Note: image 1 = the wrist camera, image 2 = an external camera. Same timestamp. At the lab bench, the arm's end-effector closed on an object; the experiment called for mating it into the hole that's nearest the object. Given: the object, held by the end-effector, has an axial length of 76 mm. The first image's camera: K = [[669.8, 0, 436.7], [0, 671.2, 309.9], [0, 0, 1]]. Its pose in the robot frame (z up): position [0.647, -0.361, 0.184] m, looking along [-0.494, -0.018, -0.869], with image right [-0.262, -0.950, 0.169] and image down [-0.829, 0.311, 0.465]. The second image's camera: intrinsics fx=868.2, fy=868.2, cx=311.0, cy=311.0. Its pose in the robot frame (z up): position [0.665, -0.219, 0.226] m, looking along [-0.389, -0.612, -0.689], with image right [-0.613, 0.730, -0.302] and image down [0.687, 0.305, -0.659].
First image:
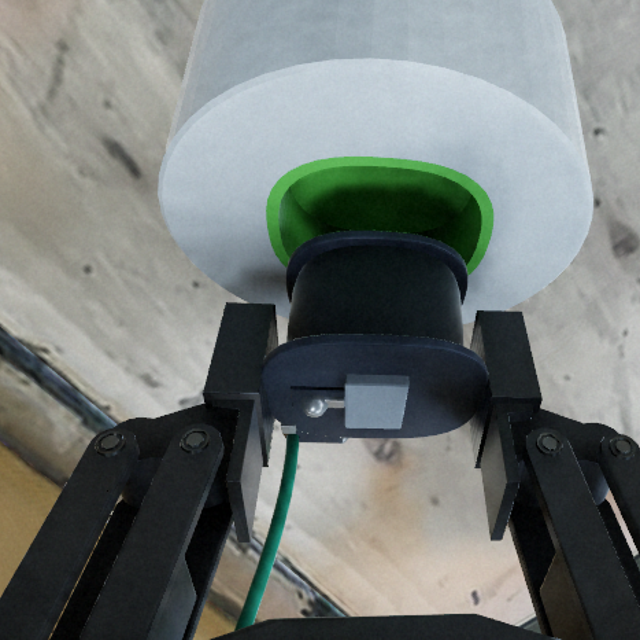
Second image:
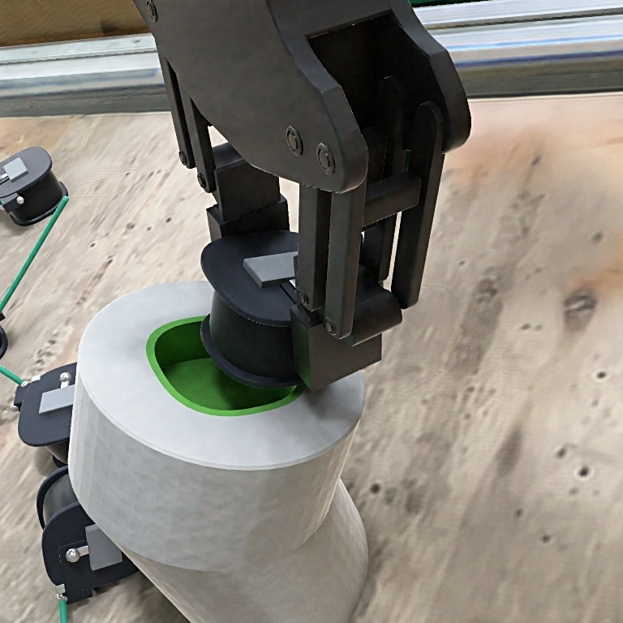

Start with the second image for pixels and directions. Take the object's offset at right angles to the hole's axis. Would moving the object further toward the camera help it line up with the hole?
Yes
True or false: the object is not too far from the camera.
False
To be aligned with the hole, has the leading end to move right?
no
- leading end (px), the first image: (377, 285)
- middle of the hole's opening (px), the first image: (380, 235)
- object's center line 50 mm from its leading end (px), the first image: (369, 590)
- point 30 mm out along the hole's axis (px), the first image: (375, 405)
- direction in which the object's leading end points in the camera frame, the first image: [-0.03, -0.85, 0.53]
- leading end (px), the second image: (267, 344)
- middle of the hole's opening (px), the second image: (226, 361)
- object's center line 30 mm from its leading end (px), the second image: (289, 240)
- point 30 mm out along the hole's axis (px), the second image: (249, 257)
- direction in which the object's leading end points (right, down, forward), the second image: [-0.19, 0.80, 0.57]
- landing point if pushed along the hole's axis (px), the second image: (265, 354)
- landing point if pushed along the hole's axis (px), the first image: (377, 270)
